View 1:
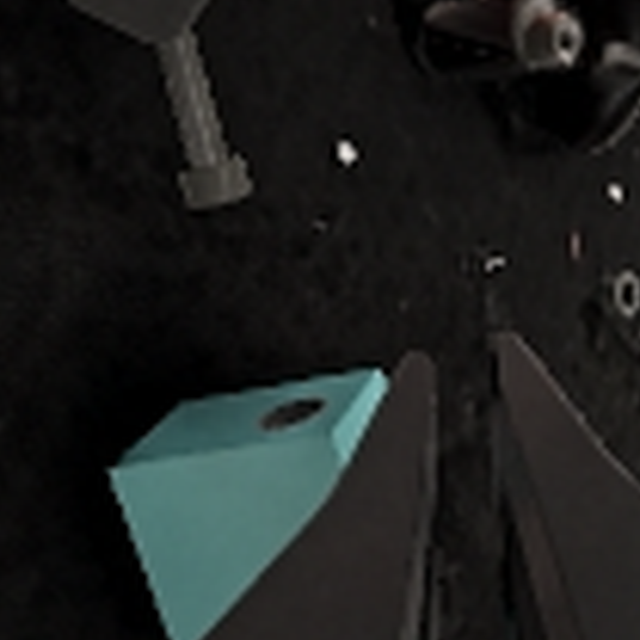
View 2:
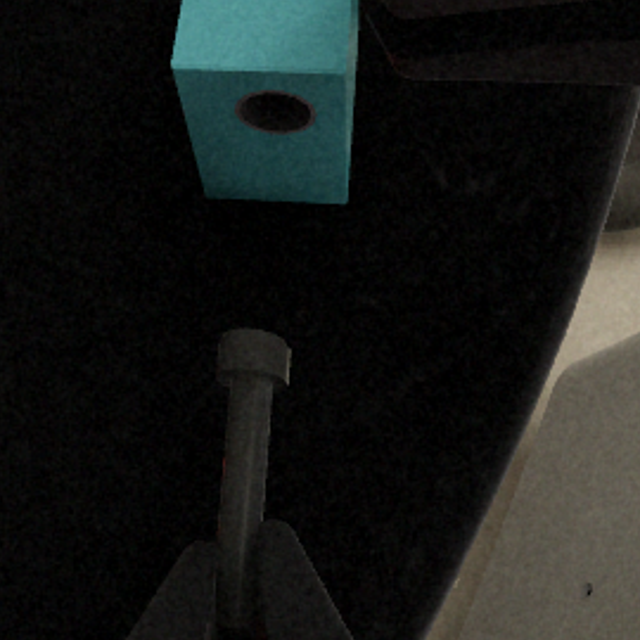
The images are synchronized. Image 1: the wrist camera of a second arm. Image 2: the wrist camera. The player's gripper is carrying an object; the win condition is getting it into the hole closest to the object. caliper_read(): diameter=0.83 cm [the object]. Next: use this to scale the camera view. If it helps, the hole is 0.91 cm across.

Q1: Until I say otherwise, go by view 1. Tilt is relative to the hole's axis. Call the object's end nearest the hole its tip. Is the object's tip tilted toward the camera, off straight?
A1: No.

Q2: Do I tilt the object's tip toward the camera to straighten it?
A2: Yes.

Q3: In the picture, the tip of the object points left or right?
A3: left
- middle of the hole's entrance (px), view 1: [292, 413]
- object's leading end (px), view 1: [221, 202]
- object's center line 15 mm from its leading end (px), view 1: [189, 90]
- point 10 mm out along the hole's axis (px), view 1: [270, 345]
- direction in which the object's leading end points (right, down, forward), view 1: [0.23, 0.95, 0.21]
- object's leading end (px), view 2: [255, 339]
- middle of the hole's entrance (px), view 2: [275, 112]
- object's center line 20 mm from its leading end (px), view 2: [239, 510]
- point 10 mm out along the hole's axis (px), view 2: [268, 181]
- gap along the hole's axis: 30 mm
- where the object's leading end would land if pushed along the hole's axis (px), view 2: [278, 113]
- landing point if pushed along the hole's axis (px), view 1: [290, 414]
